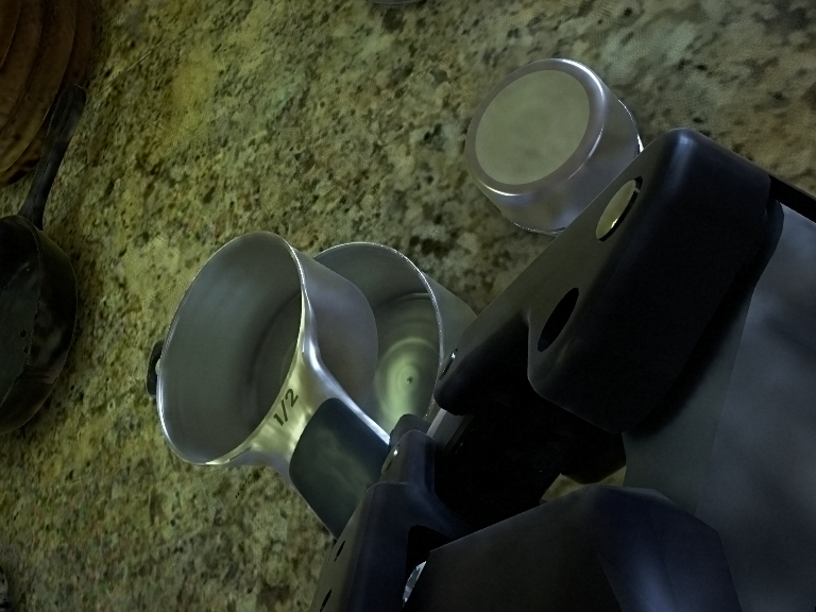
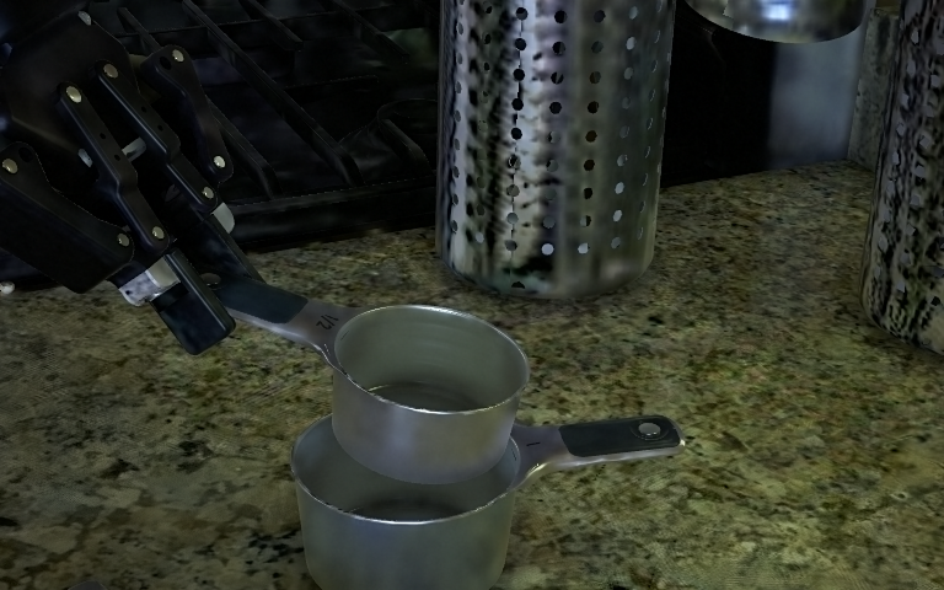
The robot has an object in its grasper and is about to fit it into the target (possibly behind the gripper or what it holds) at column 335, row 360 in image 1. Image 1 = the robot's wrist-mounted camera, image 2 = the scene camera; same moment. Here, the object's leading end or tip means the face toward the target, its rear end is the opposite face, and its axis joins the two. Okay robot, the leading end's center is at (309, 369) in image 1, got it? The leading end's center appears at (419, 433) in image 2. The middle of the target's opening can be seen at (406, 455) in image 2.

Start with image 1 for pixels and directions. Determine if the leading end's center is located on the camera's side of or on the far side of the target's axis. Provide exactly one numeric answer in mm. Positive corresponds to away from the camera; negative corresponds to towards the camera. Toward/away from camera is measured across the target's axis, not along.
4.3
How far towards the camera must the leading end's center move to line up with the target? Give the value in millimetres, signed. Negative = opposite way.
4.3
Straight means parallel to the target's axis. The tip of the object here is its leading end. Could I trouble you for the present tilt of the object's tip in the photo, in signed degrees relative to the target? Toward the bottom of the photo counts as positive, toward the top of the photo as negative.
+3°
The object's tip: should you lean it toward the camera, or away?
away
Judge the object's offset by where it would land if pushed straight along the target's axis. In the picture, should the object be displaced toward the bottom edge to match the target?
No
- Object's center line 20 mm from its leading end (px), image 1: (262, 354)
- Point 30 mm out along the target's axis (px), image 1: (272, 344)
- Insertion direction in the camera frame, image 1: [0.56, 0.24, 0.79]
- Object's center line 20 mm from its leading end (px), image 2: (426, 389)
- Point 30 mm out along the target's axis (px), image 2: (407, 386)
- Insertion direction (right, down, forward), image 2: [-0.03, 0.90, 0.45]
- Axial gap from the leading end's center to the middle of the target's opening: 7.0 mm
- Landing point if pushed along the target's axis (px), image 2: (418, 449)
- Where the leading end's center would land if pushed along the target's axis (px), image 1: (323, 372)
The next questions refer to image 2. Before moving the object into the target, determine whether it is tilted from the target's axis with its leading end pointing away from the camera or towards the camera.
Away
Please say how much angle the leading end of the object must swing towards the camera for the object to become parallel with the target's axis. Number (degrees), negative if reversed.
3
